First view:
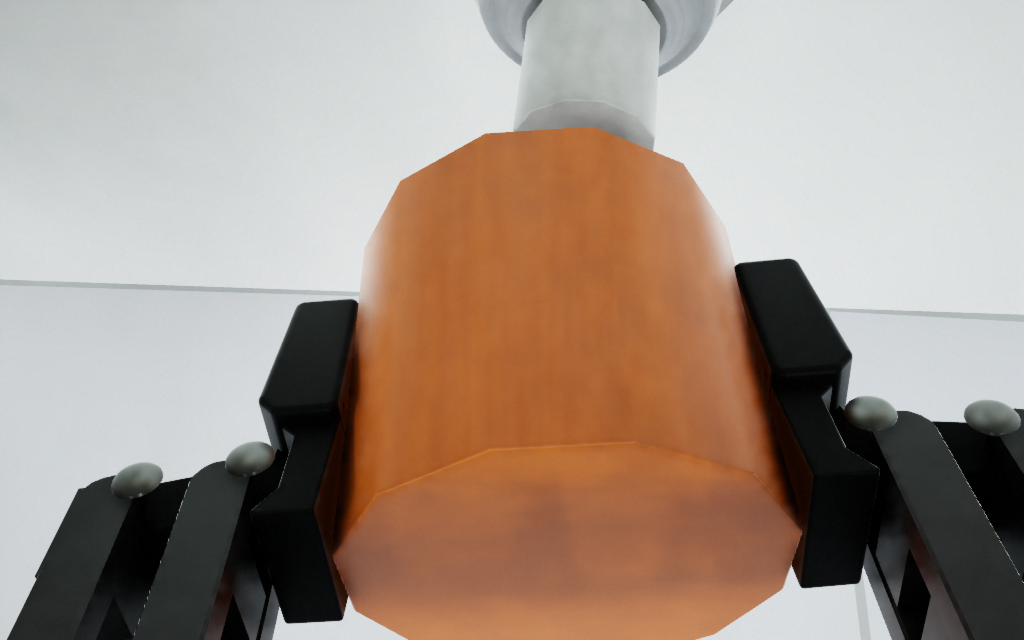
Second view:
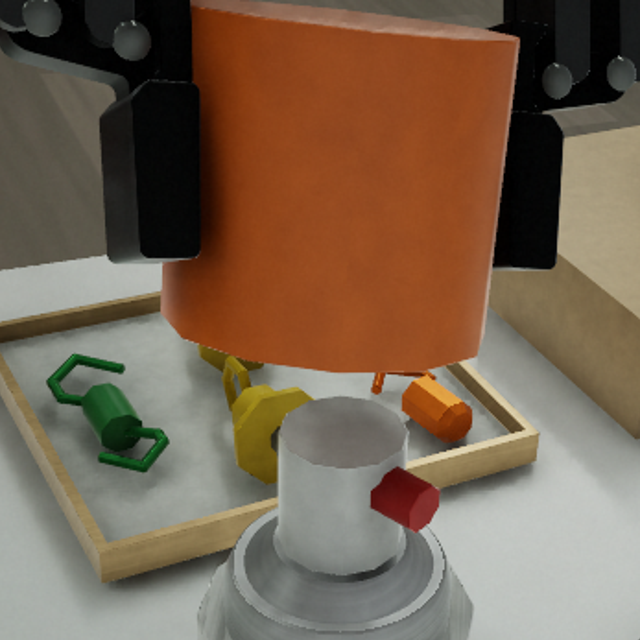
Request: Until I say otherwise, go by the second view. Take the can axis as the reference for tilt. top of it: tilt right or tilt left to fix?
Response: left

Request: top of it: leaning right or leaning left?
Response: right

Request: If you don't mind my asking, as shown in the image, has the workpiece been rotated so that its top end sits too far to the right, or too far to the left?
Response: Its top end sits 3.2° too far to the right.

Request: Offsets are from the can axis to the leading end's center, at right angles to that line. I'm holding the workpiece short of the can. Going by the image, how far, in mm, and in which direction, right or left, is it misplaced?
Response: 2.9 mm, left

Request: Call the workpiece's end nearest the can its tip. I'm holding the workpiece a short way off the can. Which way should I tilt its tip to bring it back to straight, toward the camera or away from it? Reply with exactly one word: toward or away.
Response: away

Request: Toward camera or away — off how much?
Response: 1.7 mm toward the camera.

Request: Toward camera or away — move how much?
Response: 1.7 mm away from the camera.

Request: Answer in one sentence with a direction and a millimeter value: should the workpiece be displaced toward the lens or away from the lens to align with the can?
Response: It should be displaced 1.7 mm away from the lens.
